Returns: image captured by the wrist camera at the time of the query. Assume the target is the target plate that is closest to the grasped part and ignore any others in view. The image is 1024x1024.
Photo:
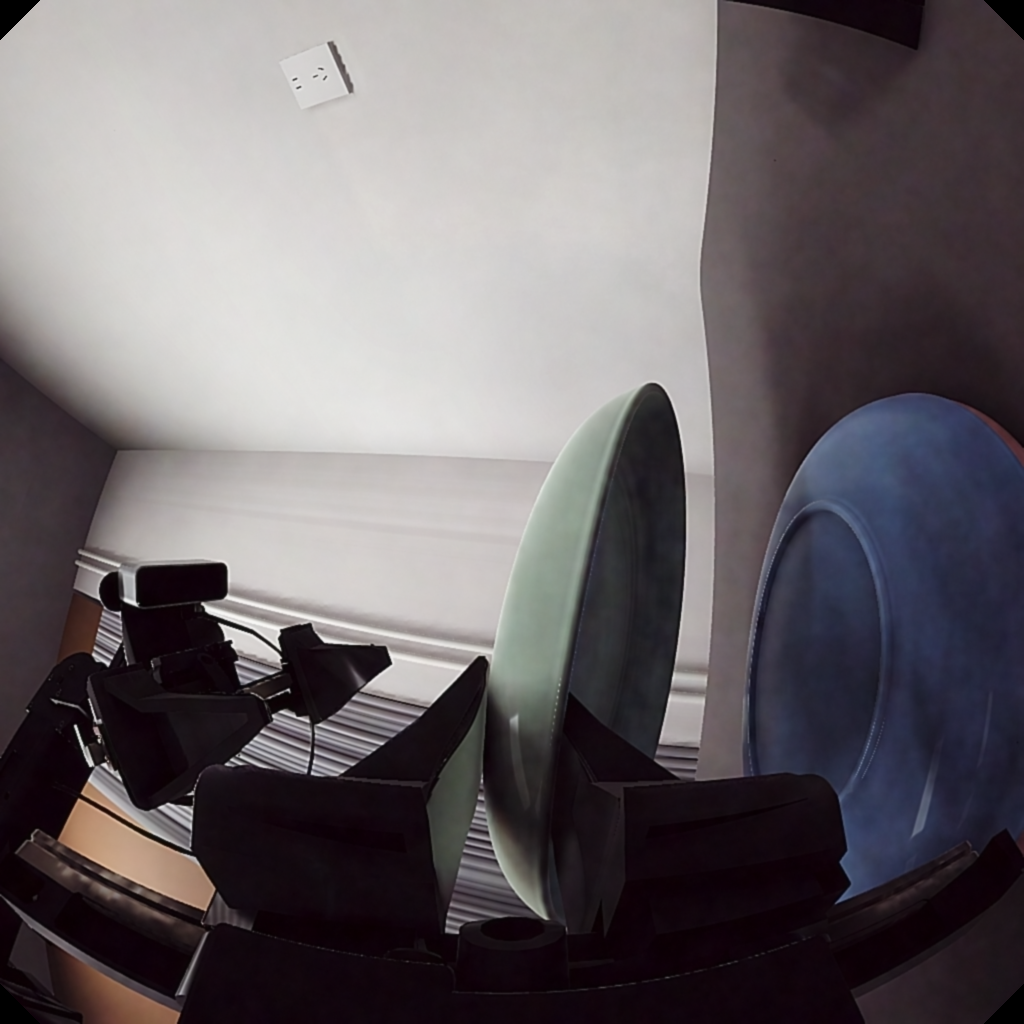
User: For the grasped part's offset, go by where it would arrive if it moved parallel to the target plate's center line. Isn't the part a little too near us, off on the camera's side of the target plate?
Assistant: No
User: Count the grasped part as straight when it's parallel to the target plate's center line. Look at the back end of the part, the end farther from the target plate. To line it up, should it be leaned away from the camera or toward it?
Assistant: Toward it
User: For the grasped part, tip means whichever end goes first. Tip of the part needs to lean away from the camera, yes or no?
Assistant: Yes
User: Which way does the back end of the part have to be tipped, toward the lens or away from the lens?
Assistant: Toward the lens
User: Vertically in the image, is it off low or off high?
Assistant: Low
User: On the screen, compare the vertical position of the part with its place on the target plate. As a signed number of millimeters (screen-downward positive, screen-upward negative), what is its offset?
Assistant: +0.6 mm
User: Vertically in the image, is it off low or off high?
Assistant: Low
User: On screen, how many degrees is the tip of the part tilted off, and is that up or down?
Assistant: 3°, down
